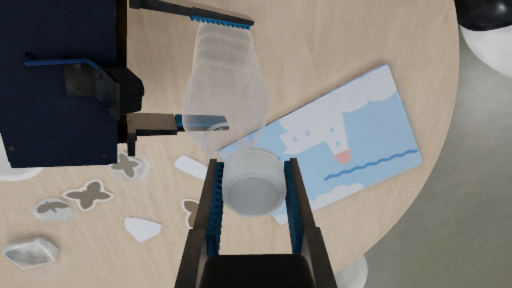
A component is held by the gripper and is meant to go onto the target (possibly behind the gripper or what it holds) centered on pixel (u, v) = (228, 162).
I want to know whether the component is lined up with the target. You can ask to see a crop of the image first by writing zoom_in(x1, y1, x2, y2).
zoom_in(170, 90, 310, 230)
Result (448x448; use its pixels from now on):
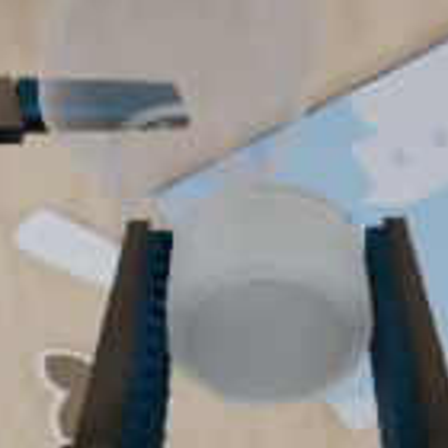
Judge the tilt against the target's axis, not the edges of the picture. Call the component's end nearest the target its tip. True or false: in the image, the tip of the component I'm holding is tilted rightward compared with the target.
True
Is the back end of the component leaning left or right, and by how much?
Left, 5°
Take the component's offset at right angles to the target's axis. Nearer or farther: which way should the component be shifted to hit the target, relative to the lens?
Farther
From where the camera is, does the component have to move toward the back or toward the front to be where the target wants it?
back
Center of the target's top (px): [185, 232]
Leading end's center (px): [266, 252]
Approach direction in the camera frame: [-0.11, -0.58, 0.81]
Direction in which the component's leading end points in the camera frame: [-0.01, -0.56, 0.83]
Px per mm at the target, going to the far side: 4.2
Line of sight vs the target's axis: 39°
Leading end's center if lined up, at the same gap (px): [187, 278]
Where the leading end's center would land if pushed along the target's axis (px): [259, 208]
